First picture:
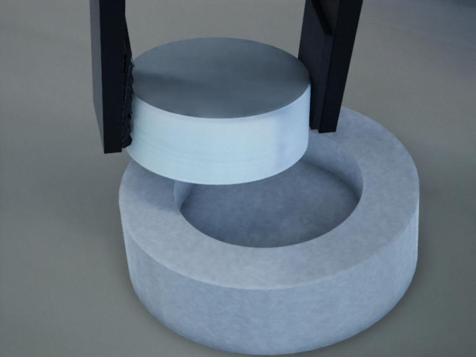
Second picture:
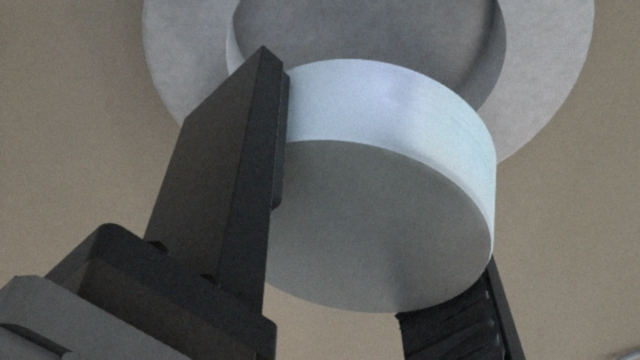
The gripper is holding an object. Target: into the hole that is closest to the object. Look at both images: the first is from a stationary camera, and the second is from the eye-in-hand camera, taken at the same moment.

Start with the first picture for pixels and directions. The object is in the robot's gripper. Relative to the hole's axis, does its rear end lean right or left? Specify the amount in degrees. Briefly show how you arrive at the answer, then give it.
Leading end at (215, 138)
20 mm back along its center line: (216, 91)
If it were straight, that would be at (212, 95)
The difference has a component of 4.5 px right
At about 2.72 px/mm, that's 4.5 / 2.72 = 1.7 mm
Its rear end leans asin(1.7 / 20) = 5° that way, so its leading end points left
Final answer: 5° right
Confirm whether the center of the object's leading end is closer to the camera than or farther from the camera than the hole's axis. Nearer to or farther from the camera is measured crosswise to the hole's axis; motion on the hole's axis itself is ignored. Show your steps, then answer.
The first picture: leading end at (215, 138), hole at (268, 184)
The second picture: leading end at (362, 161), hole at (364, 63)
Let g be the gap along the axis, d the offset away from the first picture's camera, and s the offset to the right in the first picture
s ≈ -18.3 mm
In the first picture it looks 18.2 mm out along the axis: 0.77 g + 0.64 d + 0.01 s = 18.2
In the second picture it looks -2.1 mm across the axis (right is positive): -0.87 d - 0.49 s = -2.1
Solving: g = 13.3 mm, d = 12.7 mm
Final answer: farther
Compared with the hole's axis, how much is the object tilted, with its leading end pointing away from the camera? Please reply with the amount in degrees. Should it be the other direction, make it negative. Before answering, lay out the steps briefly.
Leading end at (215, 138)
20 mm back along its center line: (216, 91)
If it were straight, that would be at (212, 95)
The difference has a component of 4.9 px farther from the camera
At about 1.59 px/mm, that's 4.9 / 1.59 = 3.1 mm
Its rear end leans asin(3.1 / 20) = 9° that way, so its leading end points closer to the camera
Final answer: -9
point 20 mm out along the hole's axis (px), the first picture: (265, 142)
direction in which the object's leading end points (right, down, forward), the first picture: [-0.02, 0.86, 0.50]
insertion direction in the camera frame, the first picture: [0.06, 0.77, 0.63]
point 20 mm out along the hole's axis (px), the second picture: (367, 116)
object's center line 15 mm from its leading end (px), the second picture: (354, 204)
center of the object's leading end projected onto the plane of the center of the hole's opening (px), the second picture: (360, 126)
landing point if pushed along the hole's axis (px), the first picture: (218, 166)
